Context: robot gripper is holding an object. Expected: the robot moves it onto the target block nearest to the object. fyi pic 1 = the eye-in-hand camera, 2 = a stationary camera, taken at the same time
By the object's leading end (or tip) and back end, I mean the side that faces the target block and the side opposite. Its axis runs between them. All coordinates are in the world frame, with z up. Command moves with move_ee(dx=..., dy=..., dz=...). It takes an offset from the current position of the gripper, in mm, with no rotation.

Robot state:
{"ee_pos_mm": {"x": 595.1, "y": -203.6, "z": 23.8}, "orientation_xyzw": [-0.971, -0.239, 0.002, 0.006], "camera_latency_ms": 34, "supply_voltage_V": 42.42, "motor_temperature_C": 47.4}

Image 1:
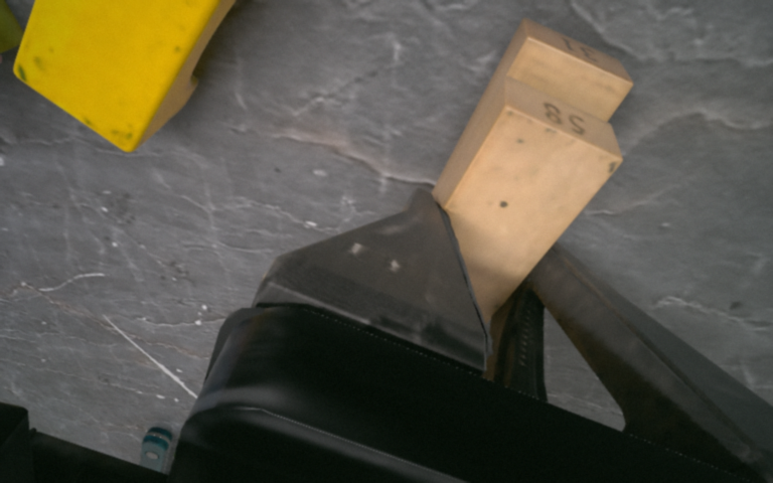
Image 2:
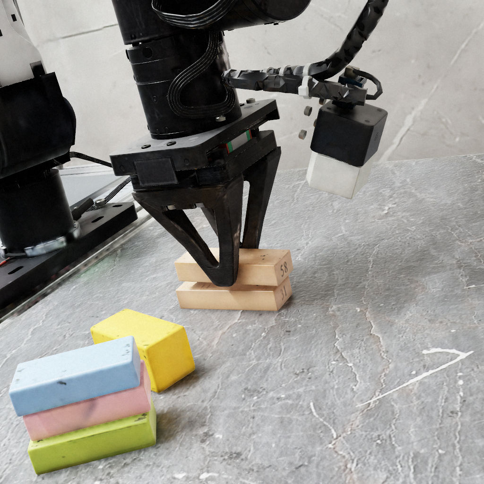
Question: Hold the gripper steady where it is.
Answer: move_ee(dx=0.0, dy=0.0, dz=0.0)
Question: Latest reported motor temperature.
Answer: 47.4 C
